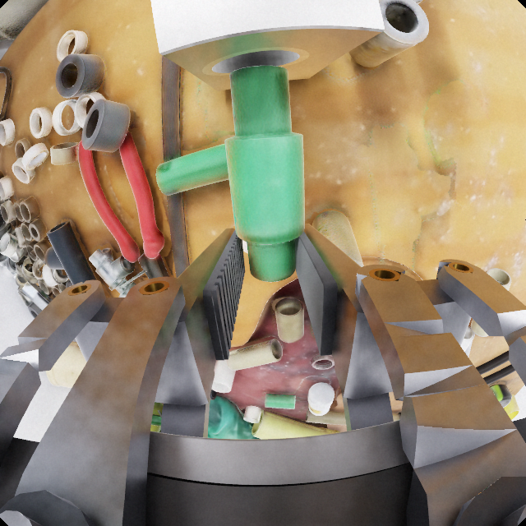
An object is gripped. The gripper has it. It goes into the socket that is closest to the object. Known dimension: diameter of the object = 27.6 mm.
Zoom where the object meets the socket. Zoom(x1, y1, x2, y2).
zoom(140, 50, 430, 340)
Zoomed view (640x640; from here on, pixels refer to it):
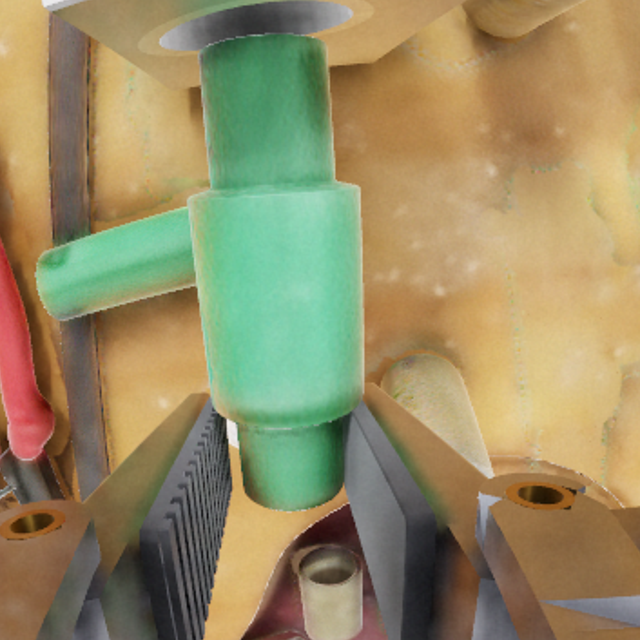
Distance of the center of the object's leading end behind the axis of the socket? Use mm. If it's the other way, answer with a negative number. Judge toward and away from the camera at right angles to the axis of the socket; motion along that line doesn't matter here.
4
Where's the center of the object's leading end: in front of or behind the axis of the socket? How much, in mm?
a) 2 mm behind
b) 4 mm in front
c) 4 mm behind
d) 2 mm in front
c
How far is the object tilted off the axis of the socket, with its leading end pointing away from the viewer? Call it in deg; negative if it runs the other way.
1
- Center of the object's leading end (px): (262, 47)
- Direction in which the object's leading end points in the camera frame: [-0.07, -0.85, -0.52]
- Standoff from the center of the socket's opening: 3 mm
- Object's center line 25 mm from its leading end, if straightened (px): (287, 192)
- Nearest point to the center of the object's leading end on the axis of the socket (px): (258, 42)
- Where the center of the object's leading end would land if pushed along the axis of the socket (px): (259, 32)
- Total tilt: 5°
